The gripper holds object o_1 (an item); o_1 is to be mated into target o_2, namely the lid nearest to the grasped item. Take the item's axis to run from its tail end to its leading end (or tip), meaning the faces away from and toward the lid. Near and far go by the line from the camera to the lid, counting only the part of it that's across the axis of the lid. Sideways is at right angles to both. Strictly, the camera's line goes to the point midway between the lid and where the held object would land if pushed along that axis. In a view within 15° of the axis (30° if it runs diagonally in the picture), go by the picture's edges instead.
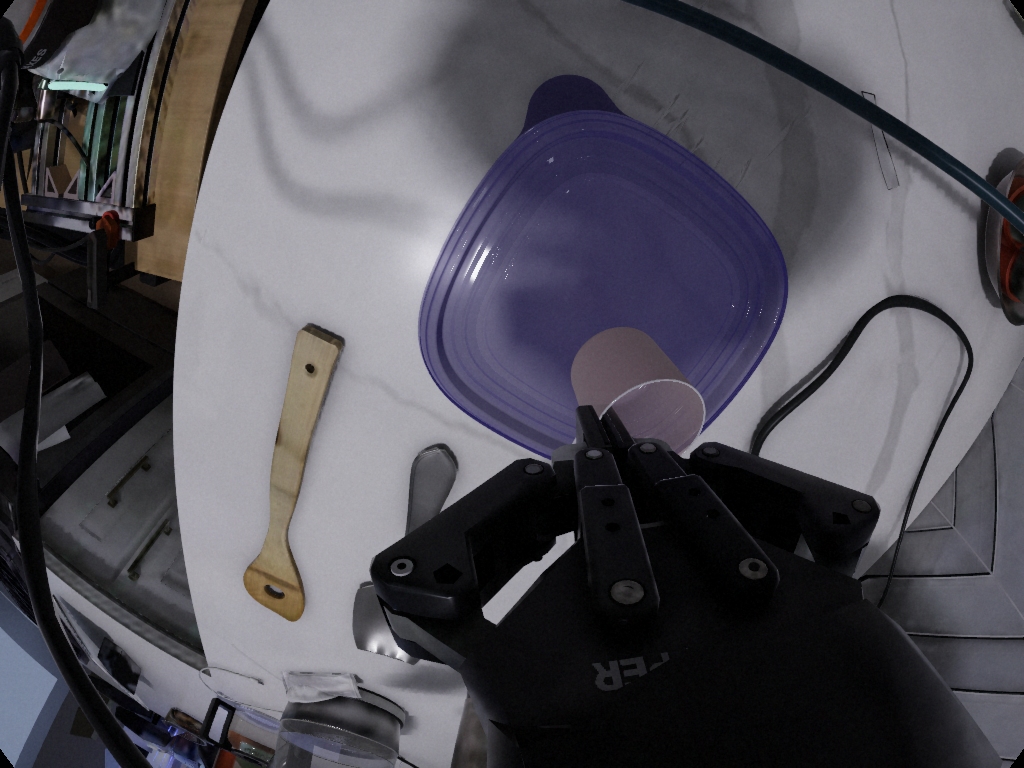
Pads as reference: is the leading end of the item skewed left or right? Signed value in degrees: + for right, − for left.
-5

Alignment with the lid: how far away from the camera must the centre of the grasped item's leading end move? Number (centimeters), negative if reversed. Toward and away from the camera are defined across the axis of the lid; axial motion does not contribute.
-1.7

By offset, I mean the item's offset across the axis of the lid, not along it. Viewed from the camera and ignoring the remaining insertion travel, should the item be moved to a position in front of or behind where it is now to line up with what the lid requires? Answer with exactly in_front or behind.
in_front

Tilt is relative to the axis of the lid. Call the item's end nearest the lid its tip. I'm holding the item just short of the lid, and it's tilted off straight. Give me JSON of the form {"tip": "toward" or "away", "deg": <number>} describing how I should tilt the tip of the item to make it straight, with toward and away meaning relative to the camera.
{"tip": "away", "deg": 10}

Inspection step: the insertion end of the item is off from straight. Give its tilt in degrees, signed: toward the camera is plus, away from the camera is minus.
10°
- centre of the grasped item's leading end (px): (614, 366)
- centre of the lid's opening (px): (618, 321)
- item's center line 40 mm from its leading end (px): (644, 418)
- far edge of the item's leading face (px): (631, 395)
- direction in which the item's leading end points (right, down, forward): [-0.11, -0.55, 0.83]
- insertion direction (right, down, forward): [0.01, -0.45, 0.89]
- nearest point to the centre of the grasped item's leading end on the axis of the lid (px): (620, 324)
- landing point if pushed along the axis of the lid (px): (612, 362)
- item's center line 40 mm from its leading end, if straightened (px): (634, 408)
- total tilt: 10 degrees
